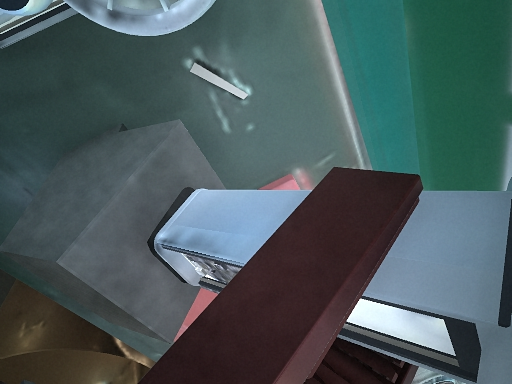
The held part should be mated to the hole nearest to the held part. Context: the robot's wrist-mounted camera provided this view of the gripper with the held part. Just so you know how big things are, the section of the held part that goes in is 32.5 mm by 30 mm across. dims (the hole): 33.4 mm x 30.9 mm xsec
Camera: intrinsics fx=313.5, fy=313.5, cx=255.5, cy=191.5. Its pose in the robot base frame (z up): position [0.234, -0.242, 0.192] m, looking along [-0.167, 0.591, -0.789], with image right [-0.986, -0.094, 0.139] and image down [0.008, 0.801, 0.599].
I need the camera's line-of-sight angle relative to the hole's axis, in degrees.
45°
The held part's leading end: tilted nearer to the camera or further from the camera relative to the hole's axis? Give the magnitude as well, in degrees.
further, 10°
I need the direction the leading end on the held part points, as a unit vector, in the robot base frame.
[0.60, 0.47, -0.65]
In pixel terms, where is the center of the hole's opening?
(188,234)
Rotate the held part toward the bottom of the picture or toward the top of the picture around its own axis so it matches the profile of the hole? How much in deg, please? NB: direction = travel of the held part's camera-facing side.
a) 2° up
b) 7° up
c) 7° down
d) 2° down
d
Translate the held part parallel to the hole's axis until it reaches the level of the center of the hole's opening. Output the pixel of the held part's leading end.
(187,235)
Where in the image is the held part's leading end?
(197,236)
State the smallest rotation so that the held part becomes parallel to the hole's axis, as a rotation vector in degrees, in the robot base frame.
[1, -9, -5]
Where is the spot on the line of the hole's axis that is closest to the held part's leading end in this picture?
(197,235)
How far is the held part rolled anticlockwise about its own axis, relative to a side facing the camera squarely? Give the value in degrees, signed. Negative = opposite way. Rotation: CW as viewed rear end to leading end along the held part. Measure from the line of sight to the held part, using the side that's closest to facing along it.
-32
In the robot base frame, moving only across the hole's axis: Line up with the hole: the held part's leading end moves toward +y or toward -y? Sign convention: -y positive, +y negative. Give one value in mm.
0.2
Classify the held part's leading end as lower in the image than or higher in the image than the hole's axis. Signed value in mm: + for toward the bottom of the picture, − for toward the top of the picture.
0.4
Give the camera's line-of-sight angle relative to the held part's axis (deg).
37°
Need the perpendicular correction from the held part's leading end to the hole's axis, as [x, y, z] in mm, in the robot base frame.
[-0.2, -0.2, -0.4]
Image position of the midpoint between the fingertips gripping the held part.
(392,233)
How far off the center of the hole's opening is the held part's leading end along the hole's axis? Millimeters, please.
5.3 mm
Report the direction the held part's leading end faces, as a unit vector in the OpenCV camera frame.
[-0.72, -0.01, 0.69]
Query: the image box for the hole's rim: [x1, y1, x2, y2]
[143, 181, 222, 288]
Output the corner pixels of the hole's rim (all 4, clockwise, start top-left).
(188,181), (222,226), (188,288), (143,245)
